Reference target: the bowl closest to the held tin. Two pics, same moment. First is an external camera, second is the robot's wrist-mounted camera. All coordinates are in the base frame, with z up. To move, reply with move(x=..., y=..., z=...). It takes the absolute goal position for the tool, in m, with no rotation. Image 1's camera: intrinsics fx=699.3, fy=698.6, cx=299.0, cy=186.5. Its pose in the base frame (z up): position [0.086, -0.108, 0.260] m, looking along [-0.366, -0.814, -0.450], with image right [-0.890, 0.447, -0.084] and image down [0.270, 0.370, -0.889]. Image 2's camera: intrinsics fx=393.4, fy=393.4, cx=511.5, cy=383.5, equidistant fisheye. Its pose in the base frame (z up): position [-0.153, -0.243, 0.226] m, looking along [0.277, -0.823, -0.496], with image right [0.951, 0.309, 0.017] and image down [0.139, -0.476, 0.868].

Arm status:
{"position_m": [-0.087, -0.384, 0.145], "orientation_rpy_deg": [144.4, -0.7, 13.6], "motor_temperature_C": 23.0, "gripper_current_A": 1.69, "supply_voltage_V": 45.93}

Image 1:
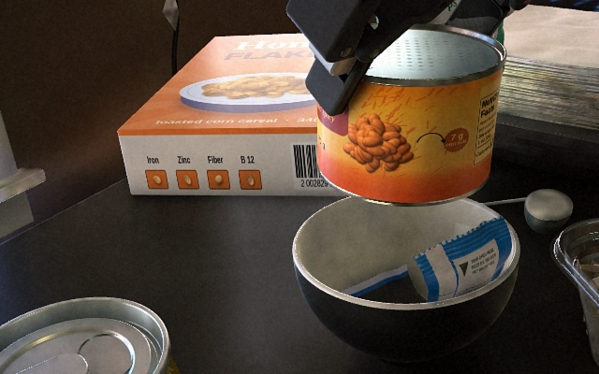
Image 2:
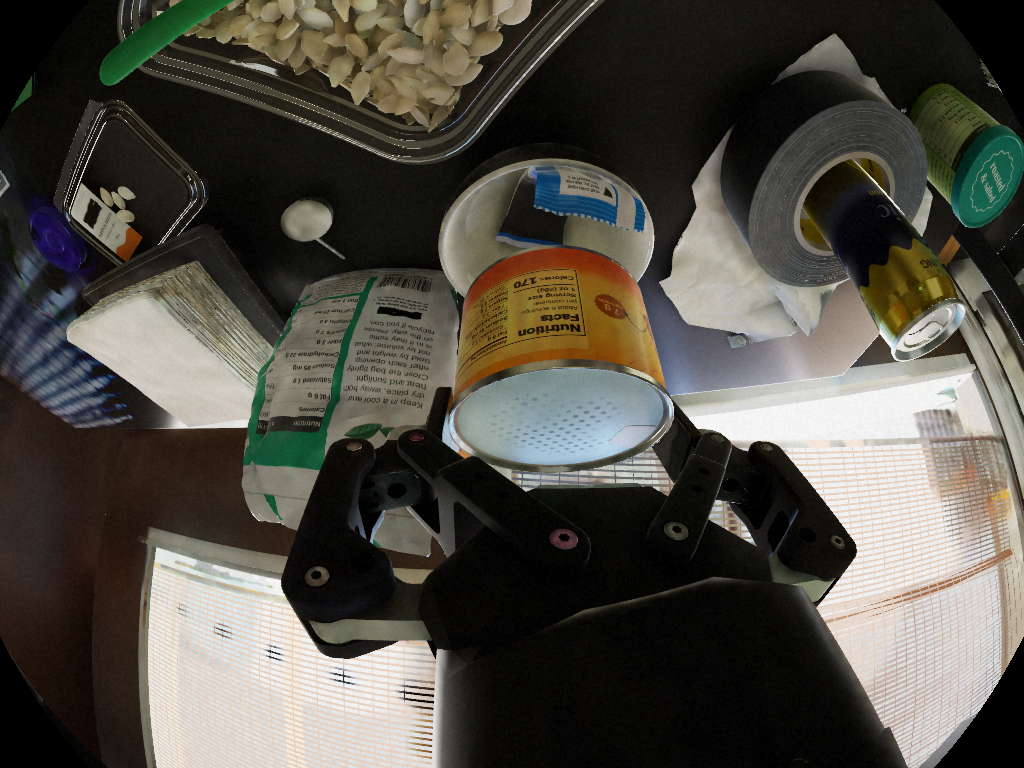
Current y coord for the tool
-0.384
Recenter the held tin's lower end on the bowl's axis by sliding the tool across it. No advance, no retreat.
move(x=-0.086, y=-0.384, z=0.145)
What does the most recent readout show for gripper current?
1.69 A
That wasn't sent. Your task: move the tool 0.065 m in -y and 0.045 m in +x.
move(x=-0.042, y=-0.449, z=0.145)
